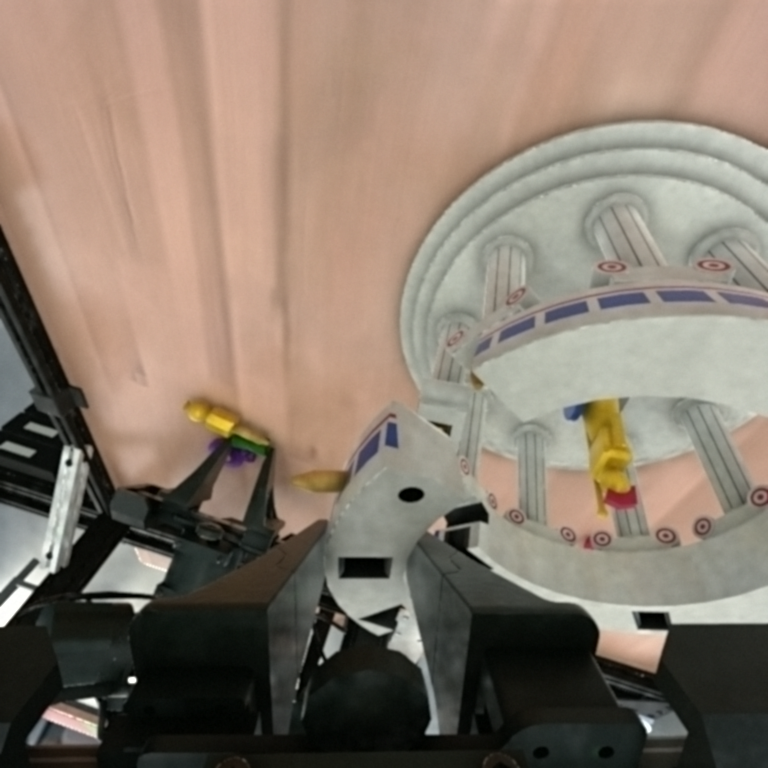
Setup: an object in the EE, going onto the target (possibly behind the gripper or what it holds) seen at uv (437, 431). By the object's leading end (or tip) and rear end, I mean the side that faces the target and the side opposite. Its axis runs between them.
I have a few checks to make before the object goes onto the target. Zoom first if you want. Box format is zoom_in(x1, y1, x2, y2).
zoom_in(320, 410, 560, 650)
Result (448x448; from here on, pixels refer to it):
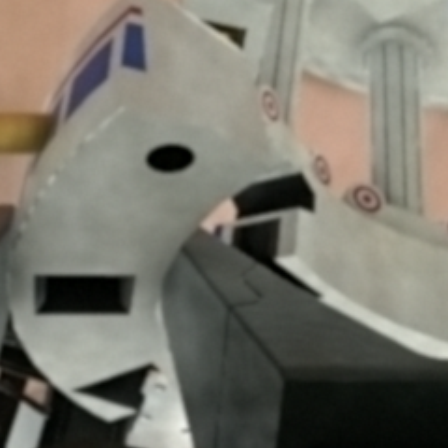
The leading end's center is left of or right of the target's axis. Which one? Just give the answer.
Left
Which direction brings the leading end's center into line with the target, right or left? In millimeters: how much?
Right, 14.3 mm
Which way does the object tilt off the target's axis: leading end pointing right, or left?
Left
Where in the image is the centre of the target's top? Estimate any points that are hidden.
(220, 40)
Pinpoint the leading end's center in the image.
(123, 173)
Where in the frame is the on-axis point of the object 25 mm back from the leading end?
(127, 285)
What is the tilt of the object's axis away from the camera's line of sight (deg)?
55.4 degrees
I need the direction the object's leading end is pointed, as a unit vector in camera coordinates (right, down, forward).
[-0.03, -0.64, 0.77]
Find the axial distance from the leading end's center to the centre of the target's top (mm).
43.7 mm
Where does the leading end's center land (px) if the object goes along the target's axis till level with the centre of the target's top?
(163, 32)
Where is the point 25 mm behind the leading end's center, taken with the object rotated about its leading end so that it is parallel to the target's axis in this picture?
(92, 281)
